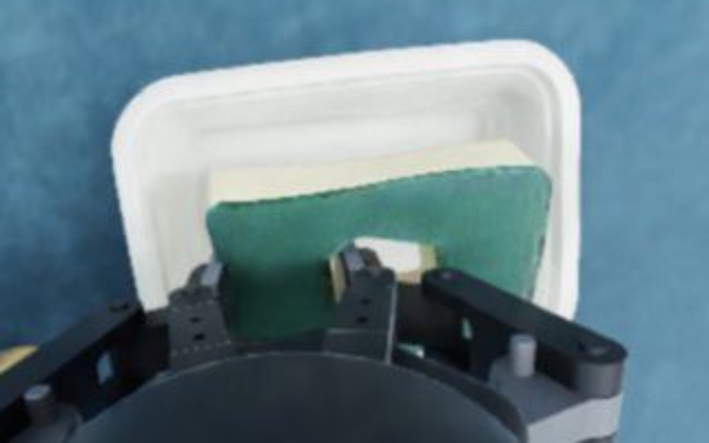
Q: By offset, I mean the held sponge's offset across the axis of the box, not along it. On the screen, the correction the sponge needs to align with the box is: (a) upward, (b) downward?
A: (a) upward
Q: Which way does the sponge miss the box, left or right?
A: right
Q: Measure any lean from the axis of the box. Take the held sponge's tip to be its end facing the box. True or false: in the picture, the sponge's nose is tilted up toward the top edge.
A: True
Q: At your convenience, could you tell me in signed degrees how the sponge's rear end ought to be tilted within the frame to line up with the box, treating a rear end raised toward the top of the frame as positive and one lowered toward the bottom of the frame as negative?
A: +19°
